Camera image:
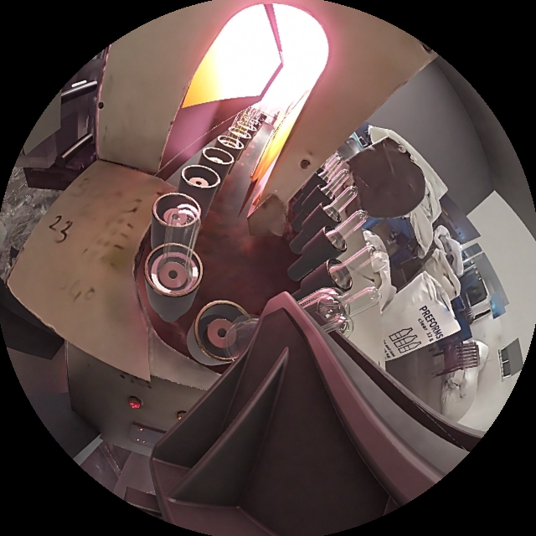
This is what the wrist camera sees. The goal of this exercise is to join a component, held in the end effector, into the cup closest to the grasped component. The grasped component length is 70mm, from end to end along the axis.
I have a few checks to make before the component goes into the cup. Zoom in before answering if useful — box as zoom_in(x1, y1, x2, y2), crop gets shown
zoom_in(120, 210, 400, 490)
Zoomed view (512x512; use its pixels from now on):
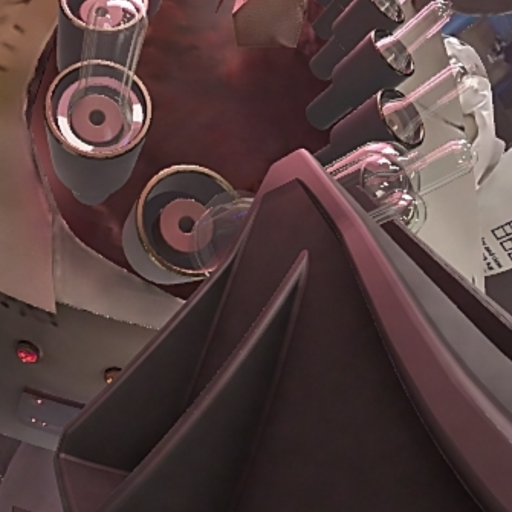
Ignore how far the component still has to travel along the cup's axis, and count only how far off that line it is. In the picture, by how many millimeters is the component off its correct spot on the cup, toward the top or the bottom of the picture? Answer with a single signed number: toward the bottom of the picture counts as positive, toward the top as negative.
+13.1 mm
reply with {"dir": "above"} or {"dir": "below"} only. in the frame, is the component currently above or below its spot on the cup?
{"dir": "below"}
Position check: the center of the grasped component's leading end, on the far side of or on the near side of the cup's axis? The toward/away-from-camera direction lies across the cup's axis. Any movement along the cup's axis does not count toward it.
far side
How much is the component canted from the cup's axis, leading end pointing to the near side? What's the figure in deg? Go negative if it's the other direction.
9
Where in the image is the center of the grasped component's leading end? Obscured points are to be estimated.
[224, 250]
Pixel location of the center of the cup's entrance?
[194, 219]
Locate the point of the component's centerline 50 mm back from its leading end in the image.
[342, 199]
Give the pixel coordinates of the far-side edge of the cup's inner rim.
[235, 199]
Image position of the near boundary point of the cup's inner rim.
[149, 241]
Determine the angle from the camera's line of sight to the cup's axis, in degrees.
21 deg
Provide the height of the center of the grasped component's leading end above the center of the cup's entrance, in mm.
4.2 mm
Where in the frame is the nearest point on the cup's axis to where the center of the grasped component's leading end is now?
[198, 217]
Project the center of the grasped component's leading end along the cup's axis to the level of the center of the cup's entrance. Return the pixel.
[219, 251]
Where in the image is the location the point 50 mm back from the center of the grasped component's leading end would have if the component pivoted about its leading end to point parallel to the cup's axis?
[318, 210]
